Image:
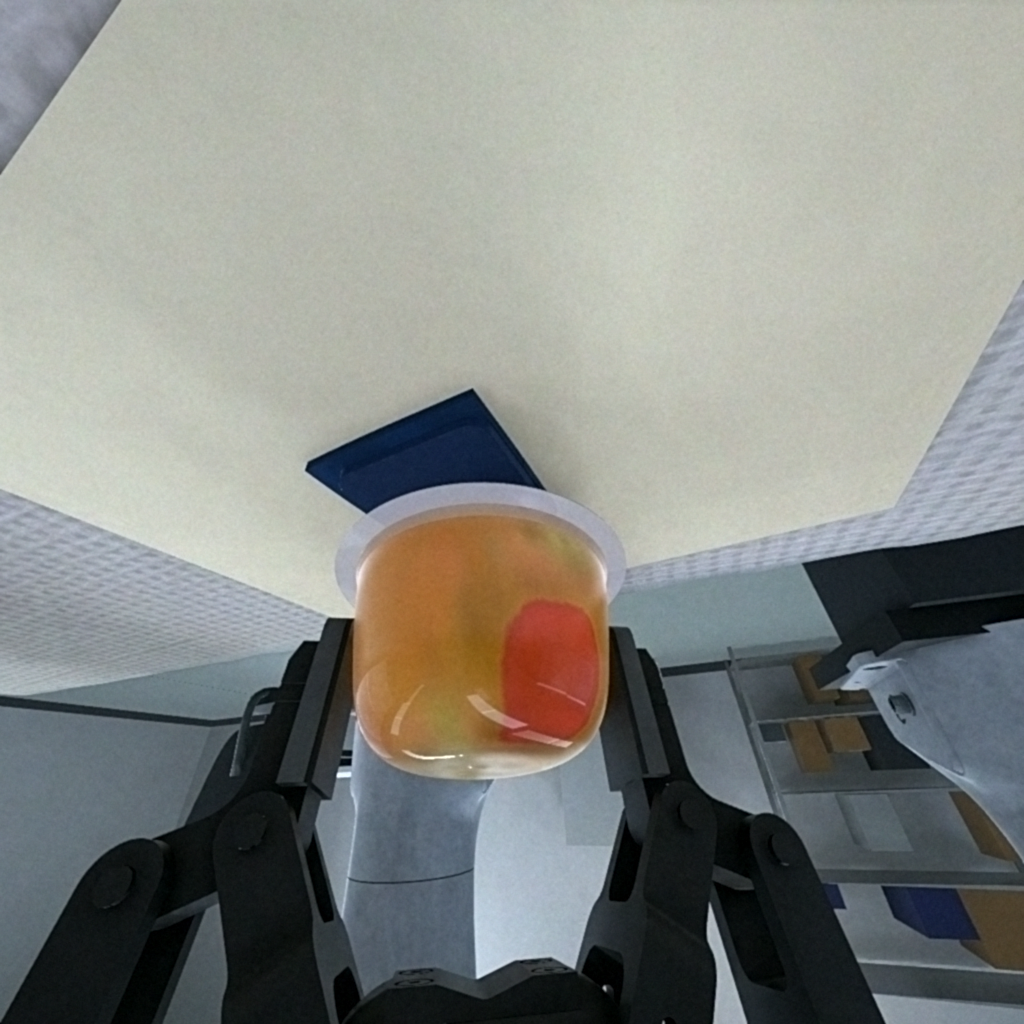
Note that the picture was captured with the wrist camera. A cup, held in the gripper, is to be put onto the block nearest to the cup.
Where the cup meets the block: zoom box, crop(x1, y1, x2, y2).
crop(250, 330, 760, 840)
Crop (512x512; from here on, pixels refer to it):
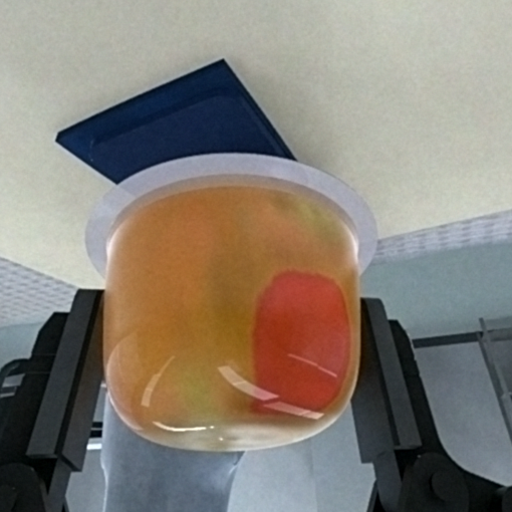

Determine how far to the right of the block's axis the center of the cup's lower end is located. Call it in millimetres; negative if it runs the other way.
11

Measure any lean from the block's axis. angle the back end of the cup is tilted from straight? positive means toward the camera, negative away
+8°

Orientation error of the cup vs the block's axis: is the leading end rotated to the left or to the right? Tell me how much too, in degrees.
0°
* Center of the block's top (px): (203, 175)
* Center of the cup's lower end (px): (232, 259)
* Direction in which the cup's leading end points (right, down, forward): [-0.04, -0.73, 0.68]

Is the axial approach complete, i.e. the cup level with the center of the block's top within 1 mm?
No
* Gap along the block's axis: 33 mm
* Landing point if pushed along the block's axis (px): (233, 174)
